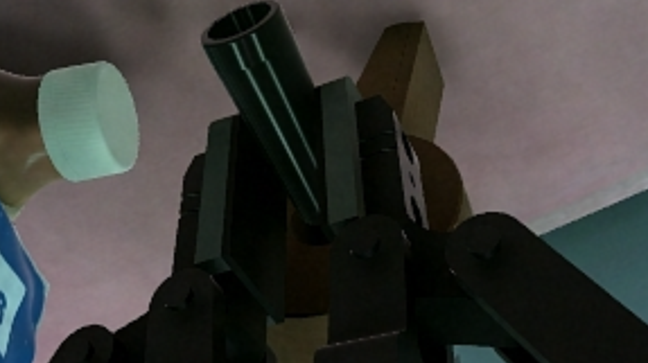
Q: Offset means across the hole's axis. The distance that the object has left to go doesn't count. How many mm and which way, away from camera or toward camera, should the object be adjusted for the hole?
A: 14 mm away from the camera.

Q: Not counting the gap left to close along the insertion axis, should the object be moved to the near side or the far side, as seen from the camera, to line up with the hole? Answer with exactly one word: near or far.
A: far

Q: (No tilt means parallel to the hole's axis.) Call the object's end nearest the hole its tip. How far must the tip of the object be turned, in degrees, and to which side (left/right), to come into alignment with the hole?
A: 2 degrees, left

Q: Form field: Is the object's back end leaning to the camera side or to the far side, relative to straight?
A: The back end leans 6° to the far side.

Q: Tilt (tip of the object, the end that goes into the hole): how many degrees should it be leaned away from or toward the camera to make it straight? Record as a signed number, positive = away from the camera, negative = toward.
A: 6°
